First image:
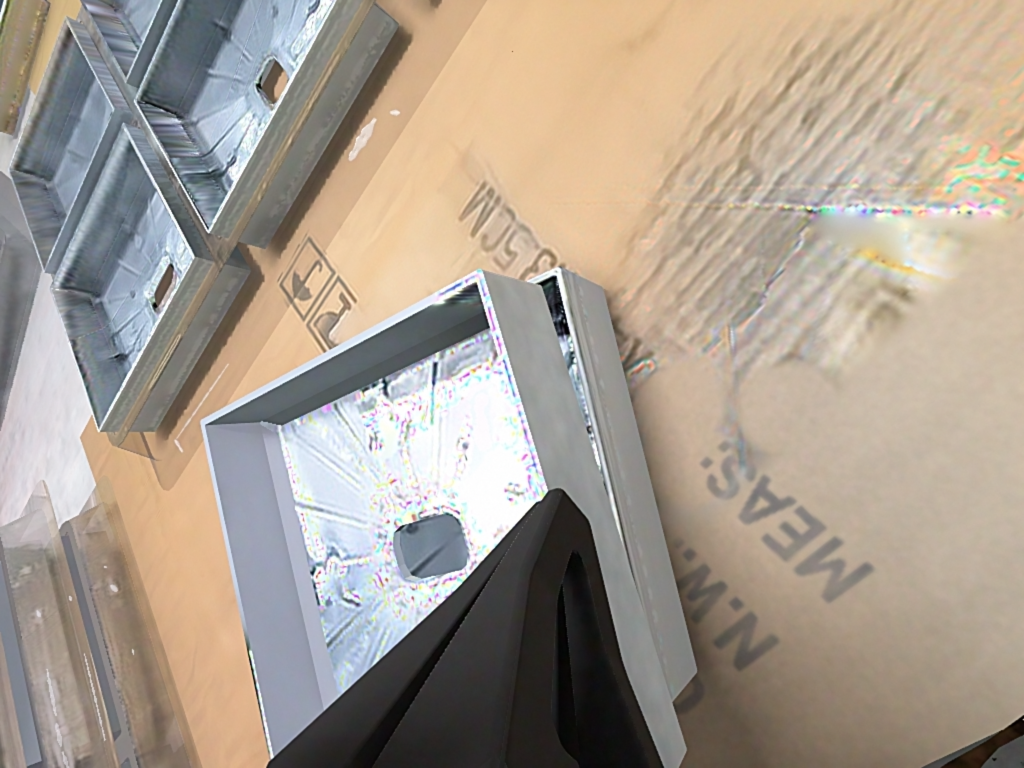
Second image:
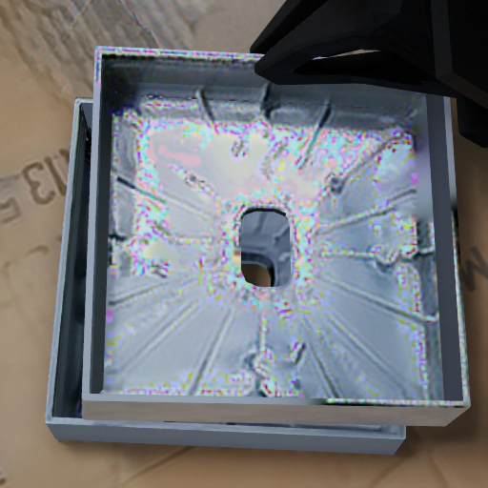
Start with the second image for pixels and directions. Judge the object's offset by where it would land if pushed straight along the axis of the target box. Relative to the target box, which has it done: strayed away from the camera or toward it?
away
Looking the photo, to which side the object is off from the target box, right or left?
Right
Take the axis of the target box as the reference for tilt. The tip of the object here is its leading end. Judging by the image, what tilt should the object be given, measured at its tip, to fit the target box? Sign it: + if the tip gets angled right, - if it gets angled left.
5°
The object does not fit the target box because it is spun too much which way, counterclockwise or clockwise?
counterclockwise
